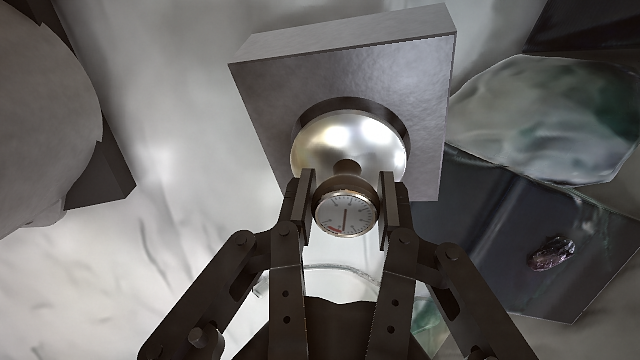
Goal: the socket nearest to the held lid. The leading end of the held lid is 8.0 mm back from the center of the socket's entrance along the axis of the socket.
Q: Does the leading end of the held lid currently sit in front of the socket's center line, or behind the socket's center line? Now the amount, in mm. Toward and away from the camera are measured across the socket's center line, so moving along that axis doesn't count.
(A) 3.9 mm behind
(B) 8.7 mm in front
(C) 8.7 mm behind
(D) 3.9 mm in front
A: A
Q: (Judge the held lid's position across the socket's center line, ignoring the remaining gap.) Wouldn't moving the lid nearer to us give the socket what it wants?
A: Yes
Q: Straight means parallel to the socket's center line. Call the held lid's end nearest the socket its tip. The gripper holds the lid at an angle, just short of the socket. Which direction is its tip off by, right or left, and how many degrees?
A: Left, 3 degrees
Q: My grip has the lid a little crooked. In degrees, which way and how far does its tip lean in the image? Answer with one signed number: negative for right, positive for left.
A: 3°
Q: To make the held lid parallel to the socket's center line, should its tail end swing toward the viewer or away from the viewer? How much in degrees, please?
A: Away, 8°
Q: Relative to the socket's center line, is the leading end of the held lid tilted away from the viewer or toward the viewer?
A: Away
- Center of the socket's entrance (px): (348, 149)
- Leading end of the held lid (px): (347, 162)
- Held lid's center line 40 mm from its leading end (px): (345, 206)
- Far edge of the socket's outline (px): (343, 189)
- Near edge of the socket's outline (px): (356, 96)
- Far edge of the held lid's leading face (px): (341, 204)
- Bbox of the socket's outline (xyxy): [290, 96, 410, 190]
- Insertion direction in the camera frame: [0.16, -0.71, 0.69]
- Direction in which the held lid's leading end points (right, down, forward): [0.10, -0.62, 0.78]
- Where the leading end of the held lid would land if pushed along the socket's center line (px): (348, 154)
